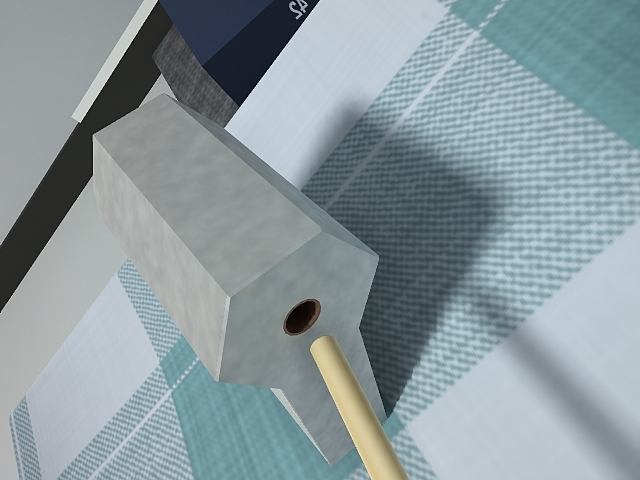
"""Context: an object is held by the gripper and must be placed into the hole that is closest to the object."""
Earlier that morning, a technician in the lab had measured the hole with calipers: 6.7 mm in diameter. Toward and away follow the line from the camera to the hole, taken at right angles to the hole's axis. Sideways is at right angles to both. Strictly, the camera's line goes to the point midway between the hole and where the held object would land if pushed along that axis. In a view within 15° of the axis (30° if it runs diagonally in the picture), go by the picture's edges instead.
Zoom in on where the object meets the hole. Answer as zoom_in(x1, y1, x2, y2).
zoom_in(230, 240, 430, 440)
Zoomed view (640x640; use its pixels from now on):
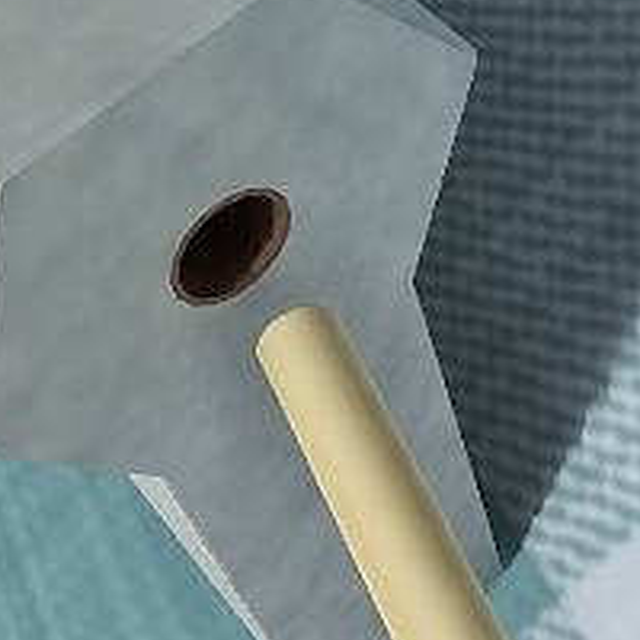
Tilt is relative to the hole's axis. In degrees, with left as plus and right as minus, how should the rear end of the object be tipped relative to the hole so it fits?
-14°
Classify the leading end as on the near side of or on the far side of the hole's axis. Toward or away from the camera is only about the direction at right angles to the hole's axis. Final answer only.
Far side
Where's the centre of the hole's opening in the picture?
(231, 247)
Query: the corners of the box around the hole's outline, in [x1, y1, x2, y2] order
[178, 195, 284, 299]
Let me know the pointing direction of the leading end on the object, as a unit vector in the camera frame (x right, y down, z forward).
[-0.38, -0.64, 0.67]
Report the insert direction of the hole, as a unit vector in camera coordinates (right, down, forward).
[-0.58, -0.51, 0.63]
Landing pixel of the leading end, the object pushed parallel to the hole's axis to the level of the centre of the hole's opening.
(263, 296)
